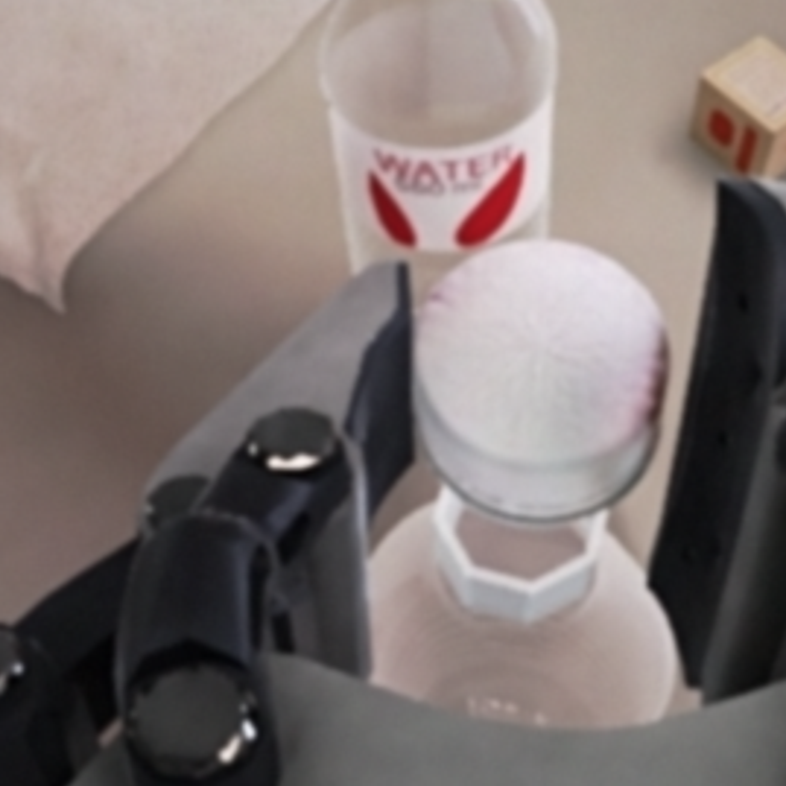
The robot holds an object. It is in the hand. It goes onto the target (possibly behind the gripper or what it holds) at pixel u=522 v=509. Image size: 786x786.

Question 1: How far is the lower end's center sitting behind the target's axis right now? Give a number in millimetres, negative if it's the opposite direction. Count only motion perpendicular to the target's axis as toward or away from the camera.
3
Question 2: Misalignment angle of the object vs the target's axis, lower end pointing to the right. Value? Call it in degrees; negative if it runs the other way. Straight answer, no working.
0.3
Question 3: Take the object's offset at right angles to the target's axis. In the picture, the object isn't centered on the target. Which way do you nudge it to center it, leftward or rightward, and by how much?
Leftward, 1 mm
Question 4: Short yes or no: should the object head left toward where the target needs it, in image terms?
Yes
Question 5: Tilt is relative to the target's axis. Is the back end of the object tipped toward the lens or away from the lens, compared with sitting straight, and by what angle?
Toward the lens, 5.1°
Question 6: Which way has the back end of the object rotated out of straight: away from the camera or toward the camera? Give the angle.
Toward the camera, 5.1°
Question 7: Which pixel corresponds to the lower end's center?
(539, 409)
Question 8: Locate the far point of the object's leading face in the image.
(550, 301)
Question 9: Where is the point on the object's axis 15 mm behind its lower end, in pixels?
(544, 361)
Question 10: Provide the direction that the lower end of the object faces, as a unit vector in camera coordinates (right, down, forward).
[0.04, 0.54, 0.84]
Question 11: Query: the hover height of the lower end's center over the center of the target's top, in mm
27 mm
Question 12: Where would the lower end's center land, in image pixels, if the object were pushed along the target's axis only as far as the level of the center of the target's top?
(529, 492)
